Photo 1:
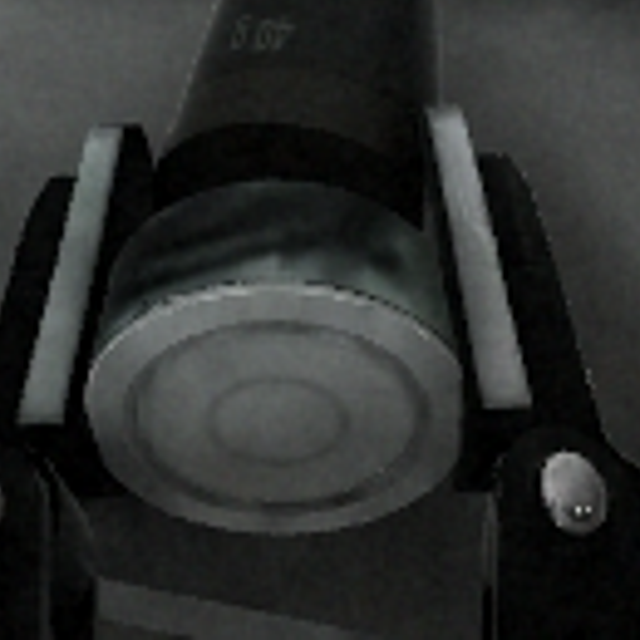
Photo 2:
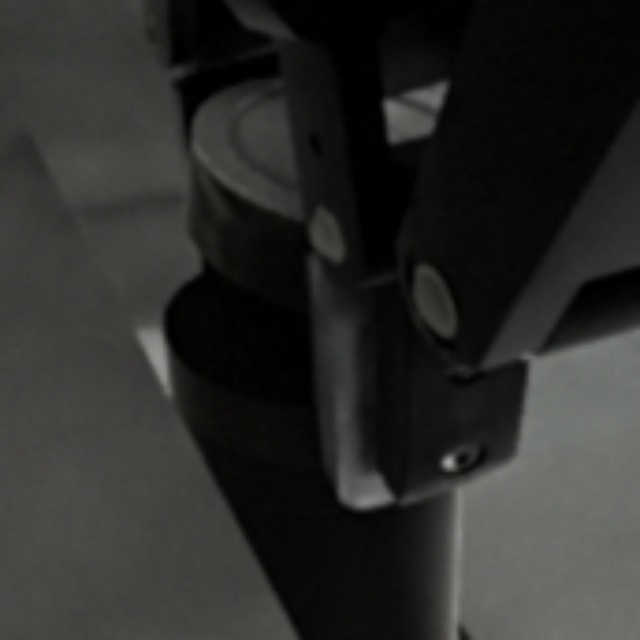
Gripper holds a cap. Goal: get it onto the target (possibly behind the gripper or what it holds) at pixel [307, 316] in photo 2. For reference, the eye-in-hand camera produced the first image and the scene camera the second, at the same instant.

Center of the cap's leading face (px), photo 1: x=278, y=306
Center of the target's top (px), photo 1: x=292, y=224
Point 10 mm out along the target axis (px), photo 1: x=280, y=297
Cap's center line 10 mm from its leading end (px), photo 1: x=277, y=395
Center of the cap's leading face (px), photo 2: x=336, y=224
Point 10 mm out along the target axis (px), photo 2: x=304, y=252
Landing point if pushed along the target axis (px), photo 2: x=338, y=312
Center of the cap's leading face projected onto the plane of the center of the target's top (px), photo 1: x=295, y=205
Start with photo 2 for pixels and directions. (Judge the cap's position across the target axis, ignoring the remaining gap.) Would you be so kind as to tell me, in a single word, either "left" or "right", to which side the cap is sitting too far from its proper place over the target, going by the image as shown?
right
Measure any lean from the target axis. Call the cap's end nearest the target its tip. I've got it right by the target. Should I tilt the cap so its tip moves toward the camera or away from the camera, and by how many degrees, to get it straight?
Tip toward the camera, 6°
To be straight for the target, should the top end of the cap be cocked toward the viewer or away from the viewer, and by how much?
Away from the viewer, 6°
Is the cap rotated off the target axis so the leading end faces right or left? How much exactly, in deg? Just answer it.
Left, 10°
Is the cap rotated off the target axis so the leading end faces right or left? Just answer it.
Left
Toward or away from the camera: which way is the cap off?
Away from the camera
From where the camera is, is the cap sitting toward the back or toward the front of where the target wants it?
back
